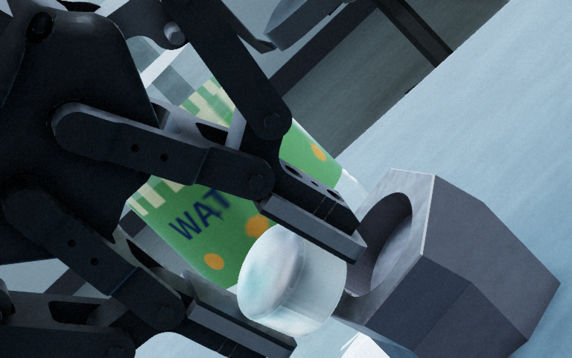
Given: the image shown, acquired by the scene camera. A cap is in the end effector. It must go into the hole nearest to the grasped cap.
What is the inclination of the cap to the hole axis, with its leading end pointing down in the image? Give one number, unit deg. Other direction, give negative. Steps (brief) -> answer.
Leading end at (314,290)
10 mm back along its center line: (289,278)
If it were straight, that would be at (288,276)
The difference has a component of 0.8 px down in the image
At about 3.29 px/mm, that's 0.8 / 3.29 = 0.2 mm
Its rear end leans asin(0.2 / 10) = 1° that way, so its leading end points up in the image
Answer: -1

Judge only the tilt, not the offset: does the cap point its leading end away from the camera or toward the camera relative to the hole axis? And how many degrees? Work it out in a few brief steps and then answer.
Leading end at (314,290)
10 mm back along its center line: (289,278)
If it were straight, that would be at (288,276)
The difference has a component of 1.8 px toward the camera
At about 1.37 px/mm, that's 1.8 / 1.37 = 1.3 mm
Its rear end leans asin(1.3 / 10) = 7° that way, so its leading end points away from the camera
Answer: away, 7°

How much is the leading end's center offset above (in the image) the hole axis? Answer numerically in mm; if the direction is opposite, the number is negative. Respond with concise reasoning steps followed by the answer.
Leading end at (314,290), hole at (376,244)
Gap along the axis ≈ 12.1 mm
Pushed straight in, it lands at (346,306)
Its miss has a component of 69.4 px down in the image
Scale that way ≈ 3.23 px/mm
Offset = 69.4 / 3.23 = 21.5 mm
Answer: -21.5
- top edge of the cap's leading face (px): (338,244)
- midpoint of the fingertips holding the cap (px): (302,284)
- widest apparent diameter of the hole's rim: 115 px
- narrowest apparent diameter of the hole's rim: 51 px
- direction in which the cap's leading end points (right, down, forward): [0.76, 0.39, 0.51]
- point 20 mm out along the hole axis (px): (325,216)
